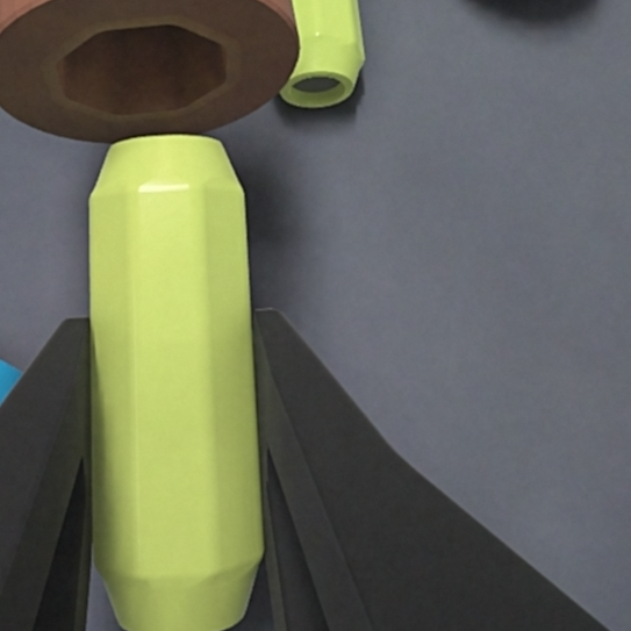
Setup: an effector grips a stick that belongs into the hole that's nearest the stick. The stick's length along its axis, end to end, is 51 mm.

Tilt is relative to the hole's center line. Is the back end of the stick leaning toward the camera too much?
No
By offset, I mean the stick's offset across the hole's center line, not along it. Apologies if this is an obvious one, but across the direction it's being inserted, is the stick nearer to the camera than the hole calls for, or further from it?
further
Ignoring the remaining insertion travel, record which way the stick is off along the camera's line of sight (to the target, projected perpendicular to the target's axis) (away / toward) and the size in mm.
Away, 9 mm
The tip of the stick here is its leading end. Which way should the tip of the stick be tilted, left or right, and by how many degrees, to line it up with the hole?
Left, 3 degrees
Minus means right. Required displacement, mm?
2 mm
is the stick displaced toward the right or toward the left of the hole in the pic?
toward the right
